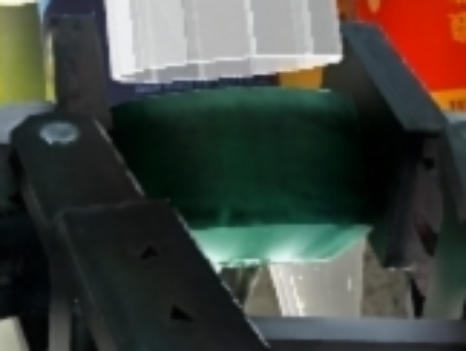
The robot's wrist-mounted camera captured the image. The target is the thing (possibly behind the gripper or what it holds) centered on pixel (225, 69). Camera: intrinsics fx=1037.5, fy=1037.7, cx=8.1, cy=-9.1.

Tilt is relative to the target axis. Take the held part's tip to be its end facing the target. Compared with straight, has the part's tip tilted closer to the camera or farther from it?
Farther from the camera.

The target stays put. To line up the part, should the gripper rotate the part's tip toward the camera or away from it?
Rotate the tip 8° toward the camera.

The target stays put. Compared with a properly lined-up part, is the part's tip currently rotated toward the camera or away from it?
The tip is rotated 8° away from the camera.

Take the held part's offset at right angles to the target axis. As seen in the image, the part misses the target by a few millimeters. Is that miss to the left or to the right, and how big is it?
To the left, 1.9 mm

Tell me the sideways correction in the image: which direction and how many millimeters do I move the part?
Right, 1.9 mm

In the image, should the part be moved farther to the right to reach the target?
Yes
